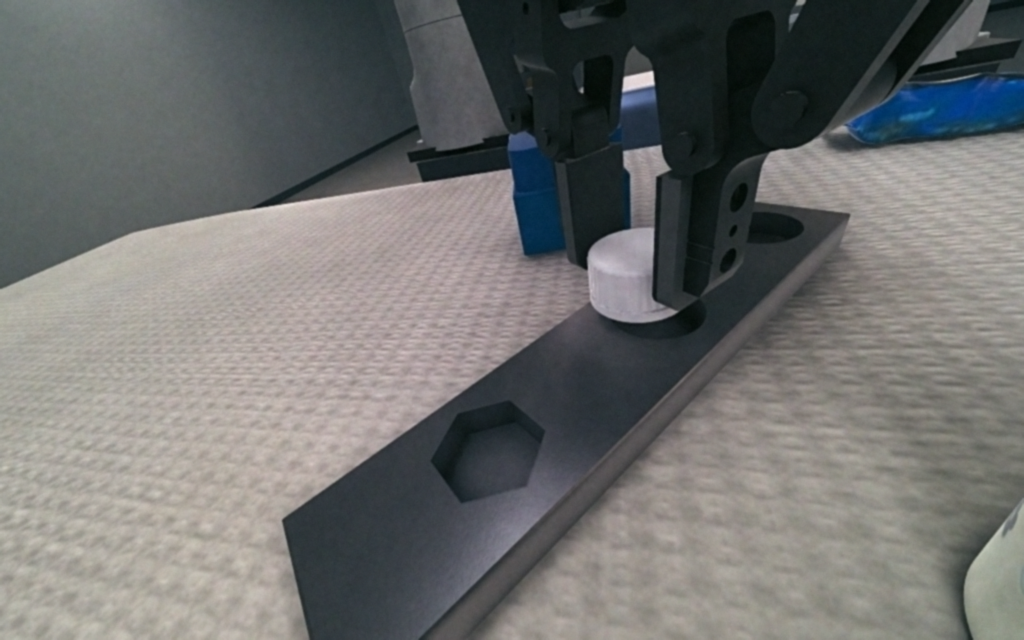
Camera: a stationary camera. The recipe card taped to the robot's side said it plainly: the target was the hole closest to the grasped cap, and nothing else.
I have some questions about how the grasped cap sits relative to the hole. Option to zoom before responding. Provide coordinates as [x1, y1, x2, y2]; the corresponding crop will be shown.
[540, 180, 790, 430]
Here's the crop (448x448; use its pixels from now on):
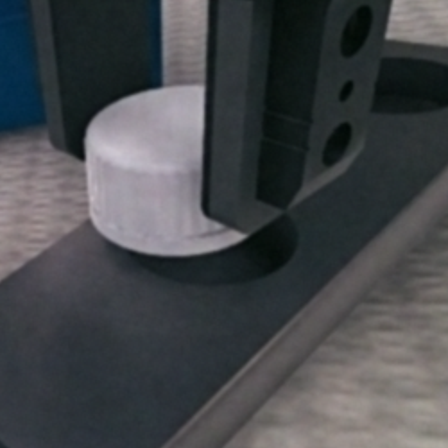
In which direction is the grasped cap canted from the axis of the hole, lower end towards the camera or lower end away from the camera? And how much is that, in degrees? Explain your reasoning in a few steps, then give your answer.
If it were straight, the grasped cap would be seen about 56° from end-on
It's seen about 56° from end-on
Its upper end leans 56 - 56 = 0°
Answer: 0°
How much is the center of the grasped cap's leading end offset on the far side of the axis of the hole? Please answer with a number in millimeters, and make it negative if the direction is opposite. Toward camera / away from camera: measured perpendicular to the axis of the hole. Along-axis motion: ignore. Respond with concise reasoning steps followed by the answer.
Lower end at [175, 205], hole at [207, 232]
Gap along the axis ≈ 9.5 mm
Pushed straight in, it lands at [175, 245]
Its miss has a component of 12.5 px towards the camera
Scale that way ≈ 2.98 px/mm
Offset = 12.5 / 2.98 = 4.2 mm
Answer: -4.2
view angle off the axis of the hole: 54°
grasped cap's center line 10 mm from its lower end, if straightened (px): [175, 160]
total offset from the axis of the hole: 7.4 mm
